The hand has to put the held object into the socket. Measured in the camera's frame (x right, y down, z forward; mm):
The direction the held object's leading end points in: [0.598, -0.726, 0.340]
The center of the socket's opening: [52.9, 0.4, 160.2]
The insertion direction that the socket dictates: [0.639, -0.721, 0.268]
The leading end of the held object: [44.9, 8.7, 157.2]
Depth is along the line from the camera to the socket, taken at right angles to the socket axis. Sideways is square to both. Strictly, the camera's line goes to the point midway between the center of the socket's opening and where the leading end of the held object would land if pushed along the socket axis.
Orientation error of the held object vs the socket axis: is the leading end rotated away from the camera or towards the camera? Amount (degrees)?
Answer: away, 4°
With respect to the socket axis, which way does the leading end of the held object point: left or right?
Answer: left
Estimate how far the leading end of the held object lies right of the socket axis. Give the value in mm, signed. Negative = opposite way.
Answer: -0.6
